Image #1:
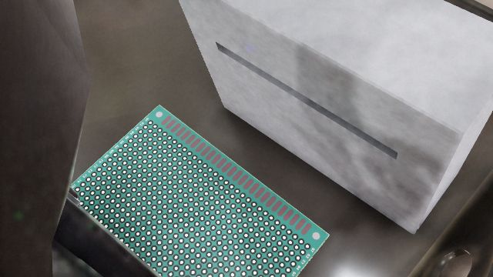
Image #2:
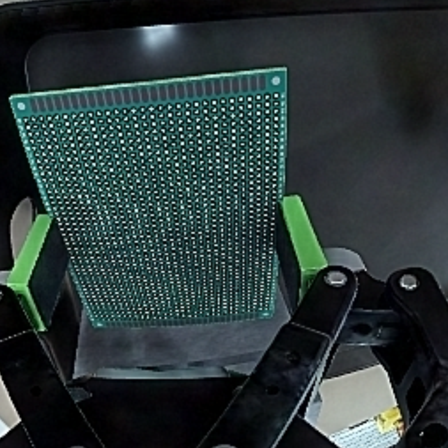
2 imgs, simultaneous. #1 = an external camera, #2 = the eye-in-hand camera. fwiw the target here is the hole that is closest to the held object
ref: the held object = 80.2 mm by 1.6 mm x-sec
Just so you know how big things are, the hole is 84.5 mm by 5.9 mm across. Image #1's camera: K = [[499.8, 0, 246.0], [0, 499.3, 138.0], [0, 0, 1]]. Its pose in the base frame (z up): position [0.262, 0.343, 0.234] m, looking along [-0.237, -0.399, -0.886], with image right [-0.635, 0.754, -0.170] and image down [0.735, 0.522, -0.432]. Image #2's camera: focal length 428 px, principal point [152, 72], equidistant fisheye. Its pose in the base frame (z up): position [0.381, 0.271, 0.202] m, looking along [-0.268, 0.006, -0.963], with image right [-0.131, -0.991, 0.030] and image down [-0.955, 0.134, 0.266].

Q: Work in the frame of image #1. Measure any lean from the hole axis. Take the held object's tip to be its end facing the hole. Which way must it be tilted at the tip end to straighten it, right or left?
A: left

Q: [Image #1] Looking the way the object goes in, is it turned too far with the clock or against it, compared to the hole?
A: With it

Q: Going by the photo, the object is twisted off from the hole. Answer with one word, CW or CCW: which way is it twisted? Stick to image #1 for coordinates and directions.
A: CW

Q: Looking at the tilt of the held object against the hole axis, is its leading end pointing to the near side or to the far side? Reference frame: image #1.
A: Far side

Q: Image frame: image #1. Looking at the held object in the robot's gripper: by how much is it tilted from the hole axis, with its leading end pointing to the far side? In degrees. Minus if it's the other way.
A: 8
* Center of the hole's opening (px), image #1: [298, 96]
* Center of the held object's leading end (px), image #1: [238, 165]
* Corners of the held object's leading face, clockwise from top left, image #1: [159, 104], [329, 234], [328, 235], [160, 106]
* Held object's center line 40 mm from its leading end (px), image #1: [159, 249]
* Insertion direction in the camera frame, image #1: [0.63, -0.74, 0.24]
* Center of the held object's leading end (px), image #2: [182, 324]
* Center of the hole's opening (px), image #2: [188, 366]
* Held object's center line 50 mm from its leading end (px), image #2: [170, 254]
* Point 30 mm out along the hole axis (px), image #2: [182, 331]
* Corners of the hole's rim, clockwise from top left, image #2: [104, 369], [270, 348], [273, 357], [103, 378]
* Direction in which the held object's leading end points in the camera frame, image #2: [0.13, 0.91, 0.40]
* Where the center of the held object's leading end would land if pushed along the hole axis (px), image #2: [188, 367]
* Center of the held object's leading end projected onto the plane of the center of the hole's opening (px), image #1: [298, 95]
